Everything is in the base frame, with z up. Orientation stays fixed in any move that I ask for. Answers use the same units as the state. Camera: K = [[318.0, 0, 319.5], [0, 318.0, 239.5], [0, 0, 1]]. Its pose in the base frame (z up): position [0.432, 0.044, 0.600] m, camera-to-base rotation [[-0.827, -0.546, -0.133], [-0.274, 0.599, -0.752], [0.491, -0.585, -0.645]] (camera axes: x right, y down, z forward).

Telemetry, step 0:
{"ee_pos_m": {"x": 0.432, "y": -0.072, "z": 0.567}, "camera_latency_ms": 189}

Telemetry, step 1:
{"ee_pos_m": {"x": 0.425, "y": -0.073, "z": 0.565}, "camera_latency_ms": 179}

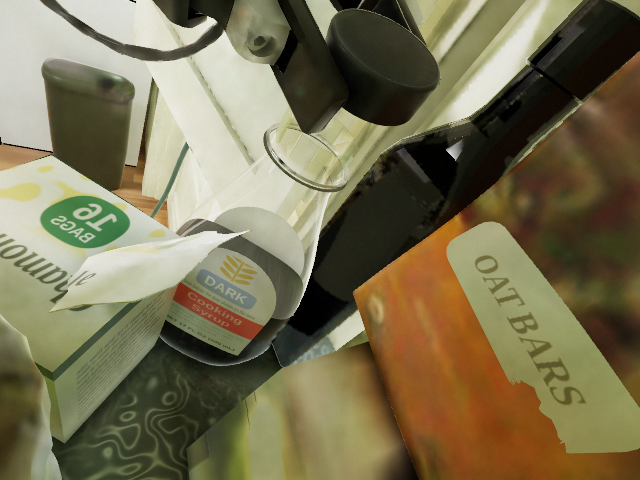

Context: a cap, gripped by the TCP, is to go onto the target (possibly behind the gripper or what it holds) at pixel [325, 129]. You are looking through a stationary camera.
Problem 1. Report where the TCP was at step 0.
{"x": 0.432, "y": -0.072, "z": 0.567}
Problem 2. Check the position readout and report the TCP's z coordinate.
0.565 m
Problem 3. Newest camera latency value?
179 ms
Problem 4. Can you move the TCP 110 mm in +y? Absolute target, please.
{"x": 0.425, "y": 0.037, "z": 0.565}
